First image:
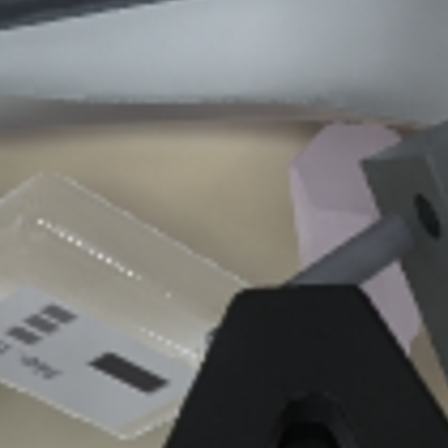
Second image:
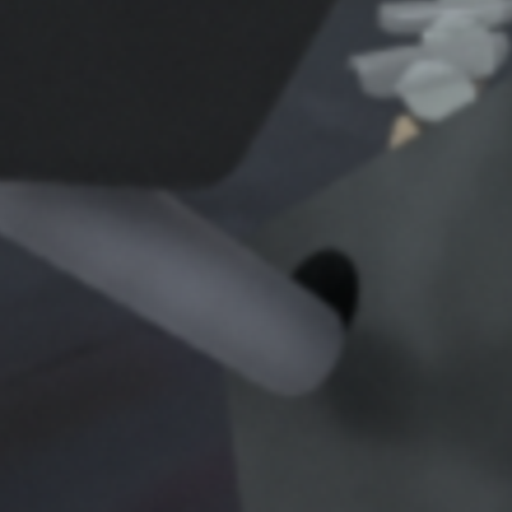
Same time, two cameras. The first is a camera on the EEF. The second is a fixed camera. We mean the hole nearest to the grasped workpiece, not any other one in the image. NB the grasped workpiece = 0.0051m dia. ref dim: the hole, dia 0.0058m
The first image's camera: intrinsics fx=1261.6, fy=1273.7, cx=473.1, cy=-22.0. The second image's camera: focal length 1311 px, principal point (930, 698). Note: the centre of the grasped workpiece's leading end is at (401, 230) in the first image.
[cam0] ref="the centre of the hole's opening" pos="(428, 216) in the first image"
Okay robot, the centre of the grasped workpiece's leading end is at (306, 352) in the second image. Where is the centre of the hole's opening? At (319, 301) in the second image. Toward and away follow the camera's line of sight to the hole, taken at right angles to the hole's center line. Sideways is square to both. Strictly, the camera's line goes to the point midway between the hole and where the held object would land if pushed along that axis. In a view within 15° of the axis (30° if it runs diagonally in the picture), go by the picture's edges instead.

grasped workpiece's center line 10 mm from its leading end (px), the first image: (337, 274)
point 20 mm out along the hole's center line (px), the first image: (277, 293)
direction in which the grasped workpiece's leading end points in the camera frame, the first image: [0.72, -0.39, 0.57]
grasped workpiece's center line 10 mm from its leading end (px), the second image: (131, 240)
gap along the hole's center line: 2.1 mm
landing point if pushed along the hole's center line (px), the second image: (340, 366)
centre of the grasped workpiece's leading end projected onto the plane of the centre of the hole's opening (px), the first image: (416, 222)

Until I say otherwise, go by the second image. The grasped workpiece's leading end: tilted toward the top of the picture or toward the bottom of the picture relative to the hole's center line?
down

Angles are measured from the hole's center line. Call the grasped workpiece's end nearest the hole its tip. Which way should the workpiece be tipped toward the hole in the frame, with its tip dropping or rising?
rising

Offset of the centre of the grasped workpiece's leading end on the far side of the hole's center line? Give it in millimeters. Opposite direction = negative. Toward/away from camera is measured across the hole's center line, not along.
-3.3

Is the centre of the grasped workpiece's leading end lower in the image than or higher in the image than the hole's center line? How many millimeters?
2.7 mm lower

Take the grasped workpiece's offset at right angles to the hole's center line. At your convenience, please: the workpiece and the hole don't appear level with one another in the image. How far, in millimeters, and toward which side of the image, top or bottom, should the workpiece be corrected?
Toward the top, 2.7 mm

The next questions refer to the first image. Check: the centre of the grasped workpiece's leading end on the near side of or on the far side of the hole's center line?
far side
